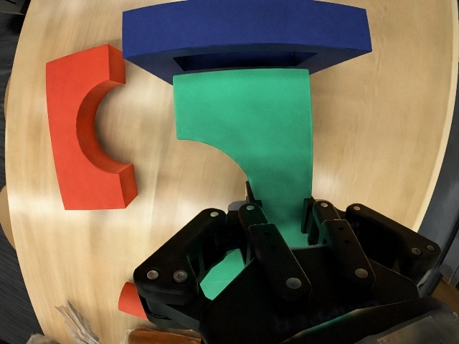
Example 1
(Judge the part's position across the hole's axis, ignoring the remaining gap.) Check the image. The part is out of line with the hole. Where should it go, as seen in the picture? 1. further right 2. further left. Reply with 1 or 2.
1
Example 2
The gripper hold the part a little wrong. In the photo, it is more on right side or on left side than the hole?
Left side
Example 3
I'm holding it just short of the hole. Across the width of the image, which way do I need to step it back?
To the right.
